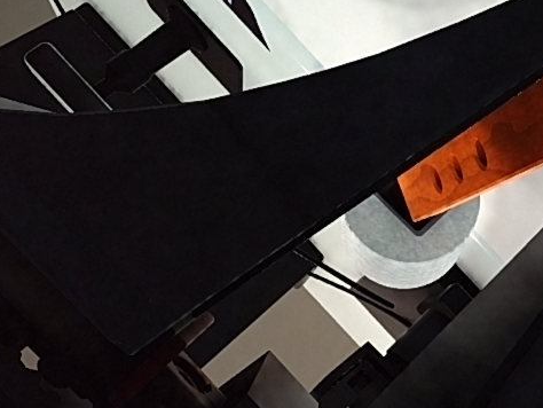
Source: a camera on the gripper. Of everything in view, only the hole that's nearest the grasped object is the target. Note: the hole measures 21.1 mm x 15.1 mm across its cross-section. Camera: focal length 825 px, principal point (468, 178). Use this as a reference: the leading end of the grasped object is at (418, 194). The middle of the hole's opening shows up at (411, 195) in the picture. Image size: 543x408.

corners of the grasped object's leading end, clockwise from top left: (395, 176), (424, 166), (440, 212), (412, 222)
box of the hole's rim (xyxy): [373, 160, 449, 232]
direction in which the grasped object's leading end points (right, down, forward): [-0.28, 0.15, 0.95]
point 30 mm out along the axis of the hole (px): (419, 163)
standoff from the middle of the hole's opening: 8.3 mm
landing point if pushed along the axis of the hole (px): (416, 202)

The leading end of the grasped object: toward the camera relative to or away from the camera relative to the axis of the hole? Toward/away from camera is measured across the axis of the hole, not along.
toward

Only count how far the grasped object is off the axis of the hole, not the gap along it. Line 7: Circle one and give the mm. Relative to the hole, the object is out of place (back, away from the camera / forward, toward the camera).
Forward, toward the camera, 2.0 mm

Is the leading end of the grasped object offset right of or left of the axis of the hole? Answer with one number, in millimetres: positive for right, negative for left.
2.2

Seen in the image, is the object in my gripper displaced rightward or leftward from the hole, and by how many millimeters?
Rightward, 2.2 mm

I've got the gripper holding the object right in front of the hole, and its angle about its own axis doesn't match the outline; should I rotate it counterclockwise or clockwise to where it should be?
Rotate it 22.7° counterclockwise.

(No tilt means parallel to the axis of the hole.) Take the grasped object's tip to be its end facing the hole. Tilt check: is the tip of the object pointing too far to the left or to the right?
left

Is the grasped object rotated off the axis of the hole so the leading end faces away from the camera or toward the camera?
away

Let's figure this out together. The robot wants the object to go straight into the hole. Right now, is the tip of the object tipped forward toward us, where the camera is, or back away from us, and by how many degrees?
Back away from us, 8.7 degrees.
